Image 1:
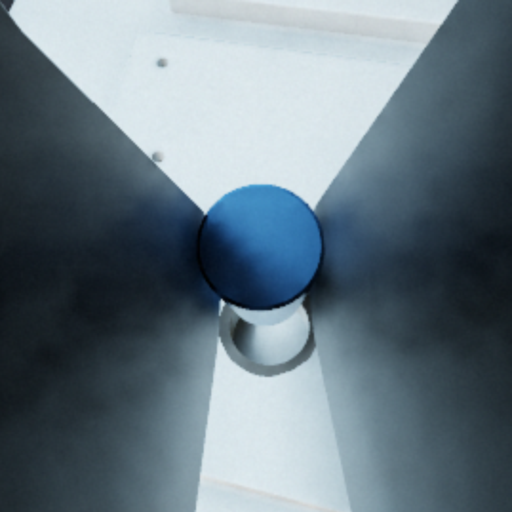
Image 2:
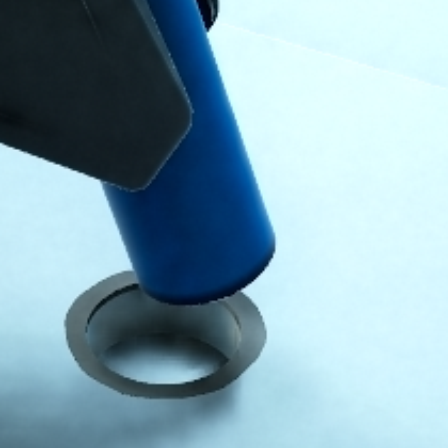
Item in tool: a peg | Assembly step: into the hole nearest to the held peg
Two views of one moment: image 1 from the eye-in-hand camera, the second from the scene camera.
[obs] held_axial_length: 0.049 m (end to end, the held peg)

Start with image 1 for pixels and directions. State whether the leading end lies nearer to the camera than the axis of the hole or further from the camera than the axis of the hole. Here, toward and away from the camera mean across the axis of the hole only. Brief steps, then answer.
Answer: Image 1: leading end at (265, 286), hole at (269, 326)
Image 2: leading end at (207, 260), hole at (163, 331)
Let g be the gap along the axis, d the offset away from image 1's camera, and s the offset to the right in image 1
s ≈ 0.1 mm
In image 1 it looks 7.9 mm out along the axis: 0.32 g + 0.95 d = 7.9
In image 2 it looks 7.8 mm out along the axis: 0.74 g - 0.06 d - 0.67 s = 7.8
Solving: g = 11.0 mm, d = 4.6 mm
Answer: Further

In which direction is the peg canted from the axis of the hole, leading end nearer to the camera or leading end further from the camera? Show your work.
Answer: If it were straight, the peg would be seen about 23° from end-on
It's seen about 6° from end-on
Its tail end leans 23 - 6 = 17° nearer to the camera, so its leading end points further from the camera
Answer: Further

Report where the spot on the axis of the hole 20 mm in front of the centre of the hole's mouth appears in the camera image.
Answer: (265, 291)

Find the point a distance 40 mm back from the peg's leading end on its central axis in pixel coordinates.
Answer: (261, 257)

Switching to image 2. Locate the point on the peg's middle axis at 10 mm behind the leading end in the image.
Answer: (182, 189)

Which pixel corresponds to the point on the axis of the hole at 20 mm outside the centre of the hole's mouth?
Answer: (166, 192)

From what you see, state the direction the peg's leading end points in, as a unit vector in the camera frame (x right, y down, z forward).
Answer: [0.23, 0.73, 0.65]

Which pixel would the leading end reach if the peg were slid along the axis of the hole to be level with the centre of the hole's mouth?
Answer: (205, 334)

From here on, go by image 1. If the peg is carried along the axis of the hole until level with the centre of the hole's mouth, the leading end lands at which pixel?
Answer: (267, 306)

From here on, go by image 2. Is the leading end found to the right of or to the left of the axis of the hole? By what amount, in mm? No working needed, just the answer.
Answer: Right, 4.6 mm
